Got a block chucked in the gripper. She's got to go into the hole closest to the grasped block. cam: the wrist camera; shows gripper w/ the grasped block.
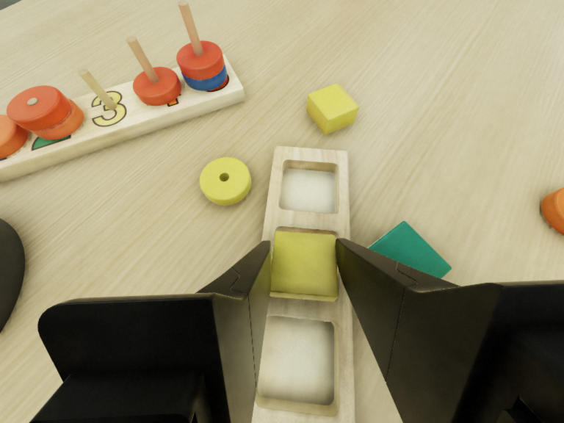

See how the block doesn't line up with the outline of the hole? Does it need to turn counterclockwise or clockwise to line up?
clockwise
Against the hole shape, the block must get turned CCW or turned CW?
CW
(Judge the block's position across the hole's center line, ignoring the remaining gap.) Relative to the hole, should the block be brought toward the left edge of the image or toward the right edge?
It should be brought toward the right edge.
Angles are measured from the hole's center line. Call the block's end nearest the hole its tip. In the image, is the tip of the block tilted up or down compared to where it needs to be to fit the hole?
down
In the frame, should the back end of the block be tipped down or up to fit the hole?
down
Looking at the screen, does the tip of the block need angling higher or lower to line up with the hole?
Higher
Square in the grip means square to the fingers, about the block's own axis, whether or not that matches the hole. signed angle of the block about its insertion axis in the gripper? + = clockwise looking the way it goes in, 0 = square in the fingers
+6°
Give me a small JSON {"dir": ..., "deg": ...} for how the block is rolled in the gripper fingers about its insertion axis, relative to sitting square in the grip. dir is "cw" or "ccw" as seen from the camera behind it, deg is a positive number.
{"dir": "cw", "deg": 6}
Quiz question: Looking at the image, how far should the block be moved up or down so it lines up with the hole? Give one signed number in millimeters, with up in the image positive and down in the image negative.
+6.5 mm
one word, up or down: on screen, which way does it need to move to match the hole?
up
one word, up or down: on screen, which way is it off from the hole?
down
